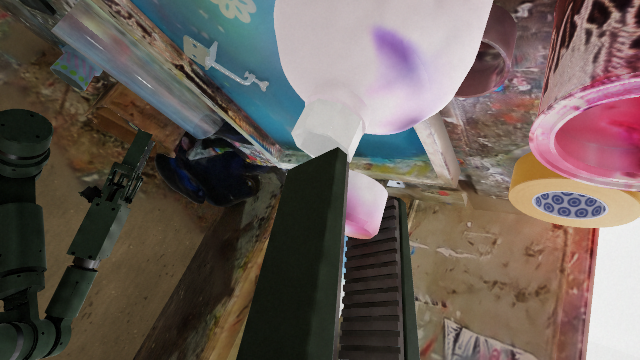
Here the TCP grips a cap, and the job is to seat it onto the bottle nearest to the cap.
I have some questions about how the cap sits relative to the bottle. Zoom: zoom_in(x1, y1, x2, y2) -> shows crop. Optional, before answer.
zoom_in(260, 100, 450, 290)
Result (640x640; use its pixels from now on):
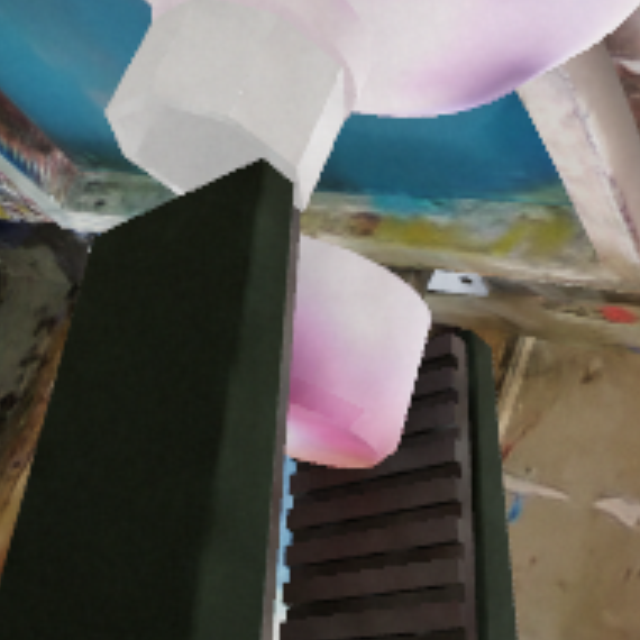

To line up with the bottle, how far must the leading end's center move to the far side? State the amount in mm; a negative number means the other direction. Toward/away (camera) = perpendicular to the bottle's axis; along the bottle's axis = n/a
-10.0

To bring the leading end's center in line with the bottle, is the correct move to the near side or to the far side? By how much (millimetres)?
10.0 mm to the near side

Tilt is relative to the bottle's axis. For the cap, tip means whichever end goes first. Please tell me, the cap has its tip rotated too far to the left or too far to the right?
Too far to the left.

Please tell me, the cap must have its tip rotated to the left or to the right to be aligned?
To the right.

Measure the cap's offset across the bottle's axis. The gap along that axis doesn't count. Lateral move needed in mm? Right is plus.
-15.8 mm
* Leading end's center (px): [311, 289]
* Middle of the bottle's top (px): [204, 161]
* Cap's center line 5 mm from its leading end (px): [297, 331]
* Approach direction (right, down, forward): [0.40, -0.86, 0.33]
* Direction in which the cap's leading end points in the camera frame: [0.32, -0.88, 0.34]
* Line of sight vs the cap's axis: 69°
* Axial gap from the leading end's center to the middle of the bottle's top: 4.2 mm
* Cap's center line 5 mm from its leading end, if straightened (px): [294, 329]
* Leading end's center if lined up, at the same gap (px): [188, 195]
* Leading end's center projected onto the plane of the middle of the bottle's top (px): [324, 256]
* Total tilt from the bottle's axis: 5°
